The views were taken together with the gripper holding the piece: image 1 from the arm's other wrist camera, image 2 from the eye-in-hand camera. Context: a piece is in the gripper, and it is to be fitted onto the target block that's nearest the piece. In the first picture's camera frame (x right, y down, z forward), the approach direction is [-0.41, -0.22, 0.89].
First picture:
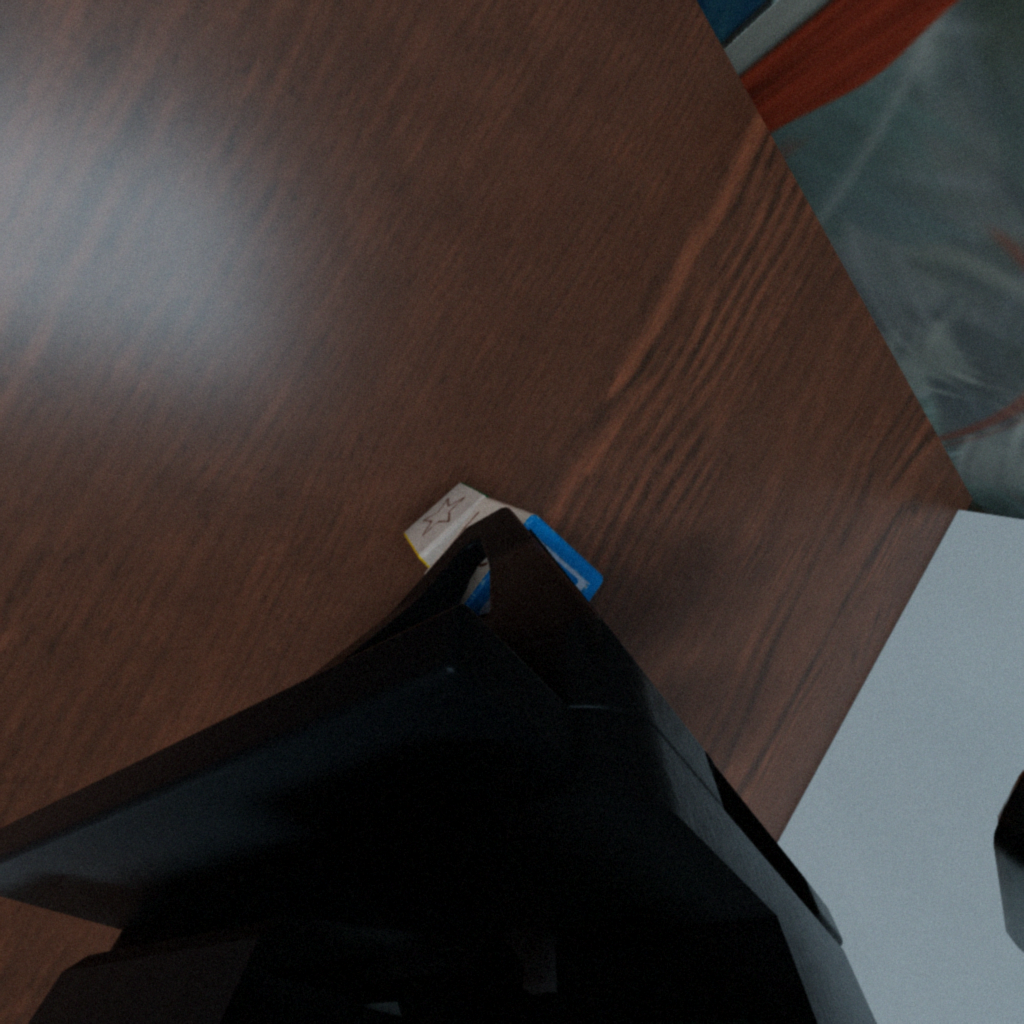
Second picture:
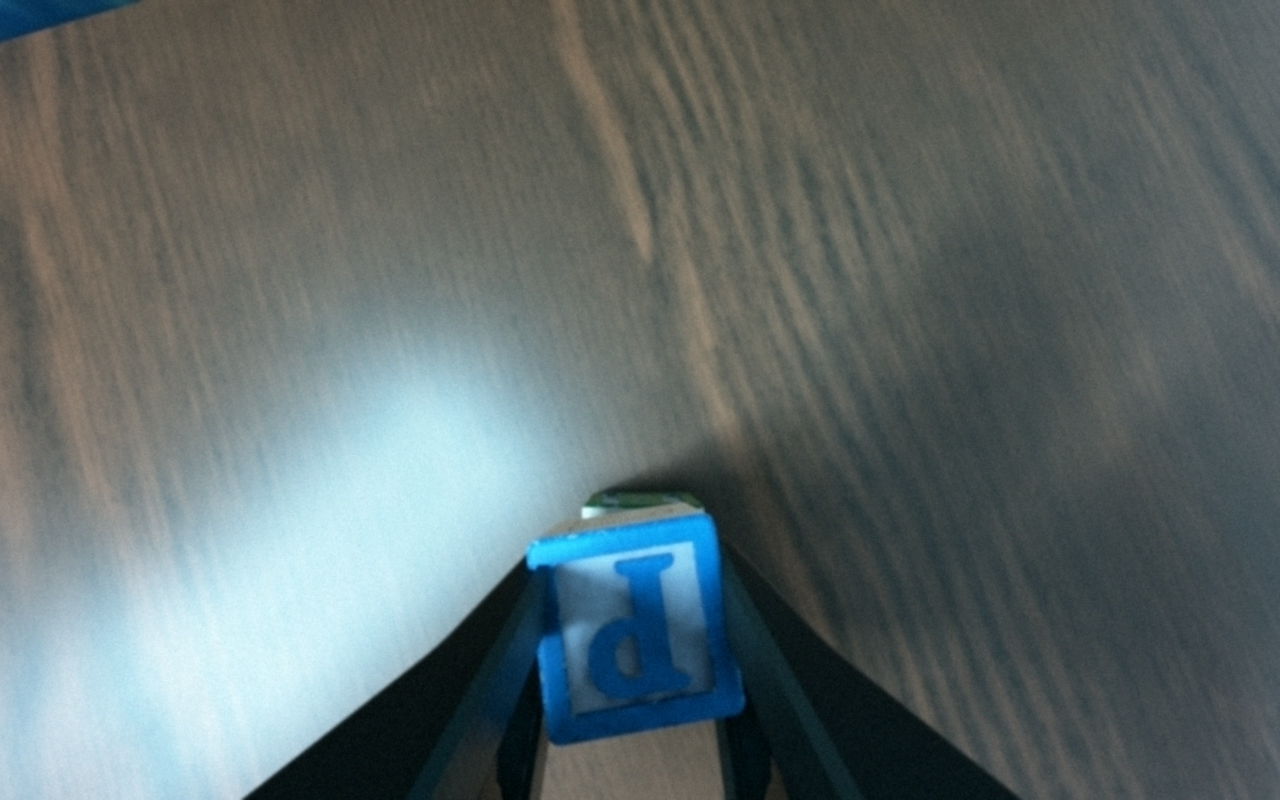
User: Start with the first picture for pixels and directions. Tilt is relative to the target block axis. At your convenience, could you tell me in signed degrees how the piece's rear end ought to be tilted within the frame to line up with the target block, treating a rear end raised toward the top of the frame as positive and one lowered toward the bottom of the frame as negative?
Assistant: -2°

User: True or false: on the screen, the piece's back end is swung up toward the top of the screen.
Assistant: True

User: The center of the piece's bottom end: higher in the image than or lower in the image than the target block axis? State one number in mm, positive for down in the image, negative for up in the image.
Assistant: -2.1

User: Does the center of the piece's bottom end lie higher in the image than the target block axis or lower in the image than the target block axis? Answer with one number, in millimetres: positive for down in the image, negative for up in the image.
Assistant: -2.1

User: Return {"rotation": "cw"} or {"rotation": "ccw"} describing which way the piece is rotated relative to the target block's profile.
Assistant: {"rotation": "ccw"}

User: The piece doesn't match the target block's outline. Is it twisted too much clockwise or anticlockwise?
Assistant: anticlockwise
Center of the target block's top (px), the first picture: (481, 555)
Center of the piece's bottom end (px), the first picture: (488, 561)
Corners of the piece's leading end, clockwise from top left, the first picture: (484, 493), (547, 549), (492, 625), (420, 576)
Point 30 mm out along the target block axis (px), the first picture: (517, 590)
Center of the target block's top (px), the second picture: (643, 568)
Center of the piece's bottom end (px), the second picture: (632, 581)
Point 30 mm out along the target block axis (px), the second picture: (647, 612)
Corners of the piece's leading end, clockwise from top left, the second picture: (555, 522), (689, 500), (713, 643), (572, 667)
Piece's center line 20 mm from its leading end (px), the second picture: (633, 607)
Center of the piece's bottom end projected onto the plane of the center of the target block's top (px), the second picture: (632, 567)
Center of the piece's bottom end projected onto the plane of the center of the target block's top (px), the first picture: (476, 550)

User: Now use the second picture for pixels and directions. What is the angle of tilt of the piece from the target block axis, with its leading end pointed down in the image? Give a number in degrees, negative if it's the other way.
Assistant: 4
